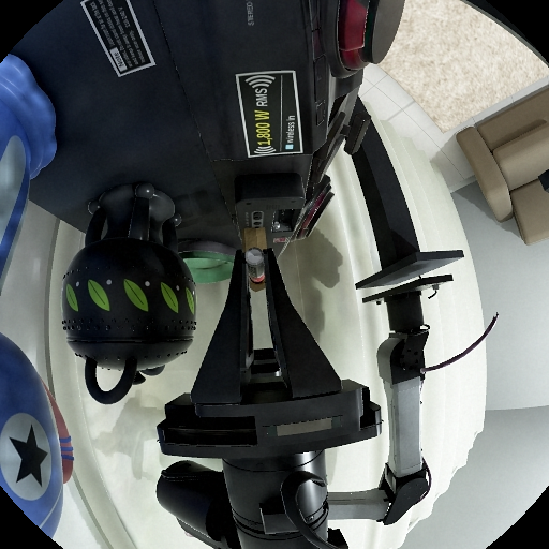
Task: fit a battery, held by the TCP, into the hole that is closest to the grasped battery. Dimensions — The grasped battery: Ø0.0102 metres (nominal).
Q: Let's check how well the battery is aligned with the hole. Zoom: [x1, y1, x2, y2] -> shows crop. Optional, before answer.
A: [200, 220, 310, 330]
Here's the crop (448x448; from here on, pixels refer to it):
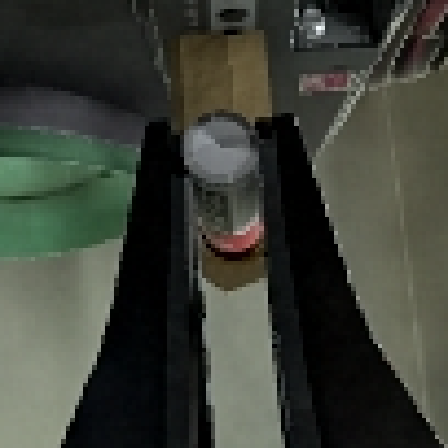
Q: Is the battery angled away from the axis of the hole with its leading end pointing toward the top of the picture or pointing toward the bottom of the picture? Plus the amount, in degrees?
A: Down, 13°
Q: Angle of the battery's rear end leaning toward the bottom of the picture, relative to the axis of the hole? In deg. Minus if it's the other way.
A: -13
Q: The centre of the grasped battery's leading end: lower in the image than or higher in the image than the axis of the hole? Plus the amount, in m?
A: Higher, 0.0003 m
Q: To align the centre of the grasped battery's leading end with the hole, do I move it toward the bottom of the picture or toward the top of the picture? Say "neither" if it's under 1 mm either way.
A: neither
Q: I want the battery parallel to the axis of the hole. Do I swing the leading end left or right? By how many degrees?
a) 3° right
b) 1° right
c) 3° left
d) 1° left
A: c
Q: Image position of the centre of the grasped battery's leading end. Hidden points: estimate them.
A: (232, 225)
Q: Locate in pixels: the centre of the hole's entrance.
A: (235, 227)
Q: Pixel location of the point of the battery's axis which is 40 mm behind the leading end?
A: (222, 156)
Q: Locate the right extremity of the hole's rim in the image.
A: (275, 227)
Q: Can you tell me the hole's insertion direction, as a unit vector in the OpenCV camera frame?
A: [-0.08, 0.01, 1.00]
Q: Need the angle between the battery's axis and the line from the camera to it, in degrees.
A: 14°
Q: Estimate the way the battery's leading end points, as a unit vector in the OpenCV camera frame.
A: [-0.04, 0.24, 0.97]
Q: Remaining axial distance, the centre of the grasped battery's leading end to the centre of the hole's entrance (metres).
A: Can't tell exactly when looking along the axis: about 0.0000 to 0.0060 m. A look from the side would settle it.
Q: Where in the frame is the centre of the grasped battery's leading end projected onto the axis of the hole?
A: (235, 227)
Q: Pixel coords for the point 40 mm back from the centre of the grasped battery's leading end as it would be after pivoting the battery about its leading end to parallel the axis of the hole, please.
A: (236, 225)
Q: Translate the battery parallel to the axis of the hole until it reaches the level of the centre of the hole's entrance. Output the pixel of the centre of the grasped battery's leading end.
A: (232, 225)
